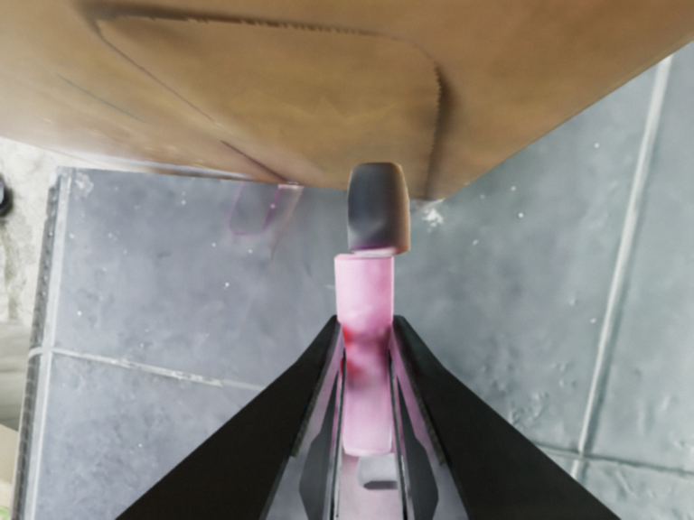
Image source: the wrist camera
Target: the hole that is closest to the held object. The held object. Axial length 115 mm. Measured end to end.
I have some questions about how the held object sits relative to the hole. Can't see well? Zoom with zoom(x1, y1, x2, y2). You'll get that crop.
zoom(230, 290, 460, 520)
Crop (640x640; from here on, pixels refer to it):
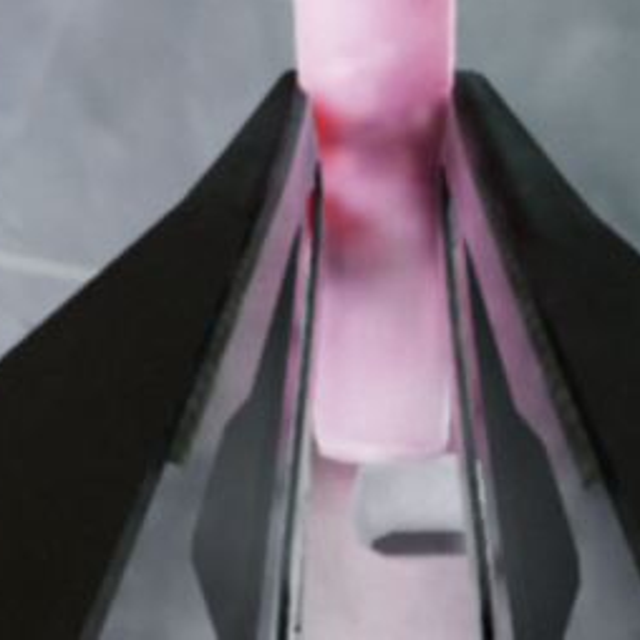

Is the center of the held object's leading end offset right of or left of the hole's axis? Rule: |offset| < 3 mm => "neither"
Left

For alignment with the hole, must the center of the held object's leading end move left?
No

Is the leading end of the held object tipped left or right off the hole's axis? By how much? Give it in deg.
5° left

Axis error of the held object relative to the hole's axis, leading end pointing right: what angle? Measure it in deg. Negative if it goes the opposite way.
-5

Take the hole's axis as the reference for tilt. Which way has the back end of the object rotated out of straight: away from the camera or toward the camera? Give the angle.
Away from the camera, 13°

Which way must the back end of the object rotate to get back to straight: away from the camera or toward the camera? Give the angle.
Toward the camera, 13°

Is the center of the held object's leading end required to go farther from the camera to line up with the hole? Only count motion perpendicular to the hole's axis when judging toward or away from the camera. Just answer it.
No

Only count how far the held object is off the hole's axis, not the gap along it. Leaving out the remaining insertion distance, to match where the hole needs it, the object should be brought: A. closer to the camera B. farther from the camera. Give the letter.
A
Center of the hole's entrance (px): [423, 503]
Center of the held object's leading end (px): [381, 431]
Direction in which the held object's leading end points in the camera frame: [0.04, 0.96, 0.29]
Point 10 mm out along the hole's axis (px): [419, 471]
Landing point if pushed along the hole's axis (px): [383, 448]
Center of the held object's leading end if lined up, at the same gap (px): [421, 486]
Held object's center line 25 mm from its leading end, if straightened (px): [367, 340]
